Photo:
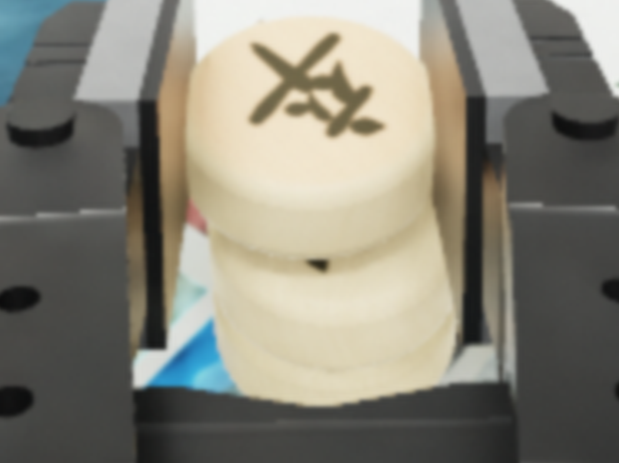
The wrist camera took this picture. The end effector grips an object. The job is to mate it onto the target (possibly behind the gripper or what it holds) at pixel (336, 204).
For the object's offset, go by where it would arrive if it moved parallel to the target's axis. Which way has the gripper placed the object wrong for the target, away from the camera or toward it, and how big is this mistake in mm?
Away from the camera, 3 mm.
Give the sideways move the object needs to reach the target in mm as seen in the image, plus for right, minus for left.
+3 mm
